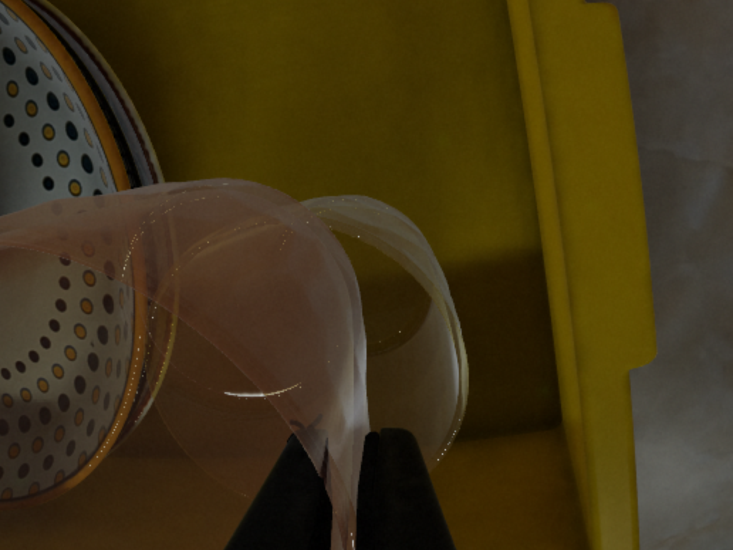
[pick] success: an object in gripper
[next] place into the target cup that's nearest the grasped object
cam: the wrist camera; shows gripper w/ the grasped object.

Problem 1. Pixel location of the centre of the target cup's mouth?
[298, 378]

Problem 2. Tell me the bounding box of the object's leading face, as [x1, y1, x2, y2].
[121, 177, 361, 413]

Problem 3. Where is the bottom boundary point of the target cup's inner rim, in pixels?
[306, 509]

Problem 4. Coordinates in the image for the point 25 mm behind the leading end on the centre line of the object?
[202, 342]

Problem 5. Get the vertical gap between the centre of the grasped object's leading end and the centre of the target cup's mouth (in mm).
2.4 mm

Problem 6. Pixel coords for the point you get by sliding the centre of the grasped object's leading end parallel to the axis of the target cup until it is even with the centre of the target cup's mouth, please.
[239, 298]

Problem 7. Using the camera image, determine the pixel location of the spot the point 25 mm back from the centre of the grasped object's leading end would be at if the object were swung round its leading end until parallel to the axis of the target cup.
[201, 337]

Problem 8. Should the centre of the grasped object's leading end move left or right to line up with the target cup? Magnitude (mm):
right, 14.1 mm

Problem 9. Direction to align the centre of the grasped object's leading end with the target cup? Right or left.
right

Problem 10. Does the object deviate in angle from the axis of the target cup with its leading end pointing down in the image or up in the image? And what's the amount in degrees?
up, 3°

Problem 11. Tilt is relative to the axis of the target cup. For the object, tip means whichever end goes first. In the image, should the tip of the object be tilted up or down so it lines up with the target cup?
down

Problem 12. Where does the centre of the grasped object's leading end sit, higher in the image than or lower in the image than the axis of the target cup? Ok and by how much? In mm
higher, 20.4 mm

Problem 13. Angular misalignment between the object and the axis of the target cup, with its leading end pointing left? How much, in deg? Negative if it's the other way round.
0

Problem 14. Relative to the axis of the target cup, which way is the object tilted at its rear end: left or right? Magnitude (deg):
0°

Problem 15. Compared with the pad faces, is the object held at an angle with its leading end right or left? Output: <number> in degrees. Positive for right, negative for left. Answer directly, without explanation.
6
